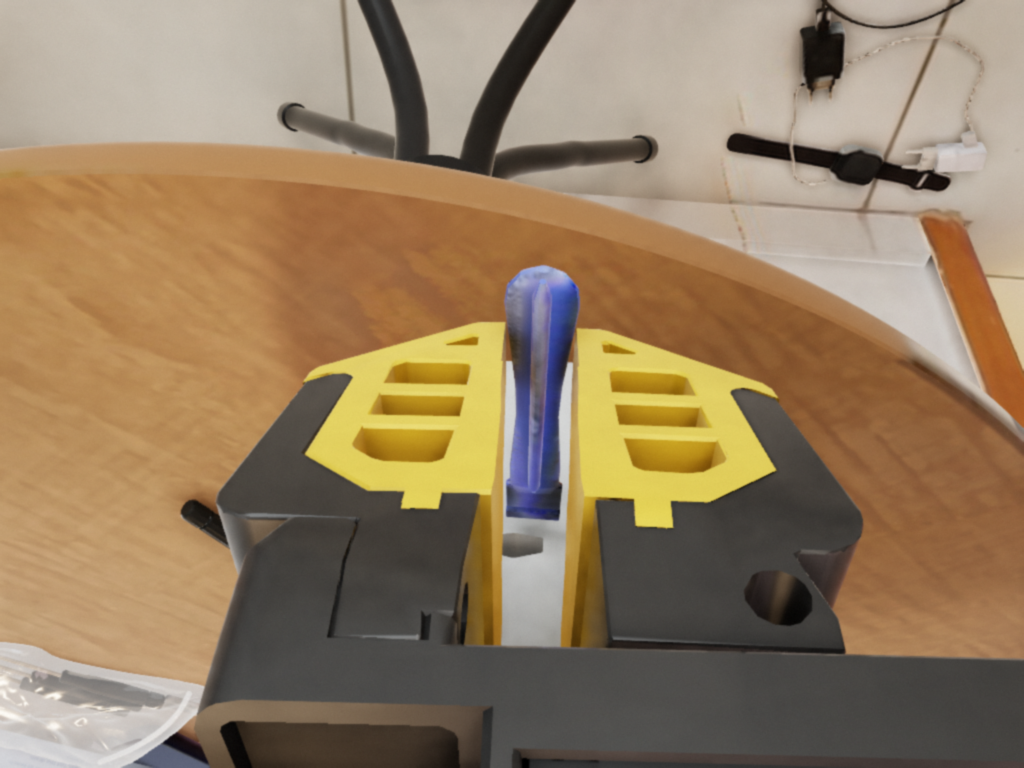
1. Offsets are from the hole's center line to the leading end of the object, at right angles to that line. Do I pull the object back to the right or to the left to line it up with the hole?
left
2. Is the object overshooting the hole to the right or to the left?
right
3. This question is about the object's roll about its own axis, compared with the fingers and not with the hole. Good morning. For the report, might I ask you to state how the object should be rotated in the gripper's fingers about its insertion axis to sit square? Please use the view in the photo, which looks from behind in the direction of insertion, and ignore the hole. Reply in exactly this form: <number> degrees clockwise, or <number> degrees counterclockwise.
2 degrees counterclockwise
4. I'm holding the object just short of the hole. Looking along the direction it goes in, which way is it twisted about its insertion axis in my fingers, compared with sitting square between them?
Clockwise
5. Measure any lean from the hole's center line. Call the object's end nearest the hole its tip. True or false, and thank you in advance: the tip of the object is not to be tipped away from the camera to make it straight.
True
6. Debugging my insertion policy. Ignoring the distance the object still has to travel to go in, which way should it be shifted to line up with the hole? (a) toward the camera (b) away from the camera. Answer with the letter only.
a
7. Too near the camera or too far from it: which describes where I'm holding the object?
Too far from it.
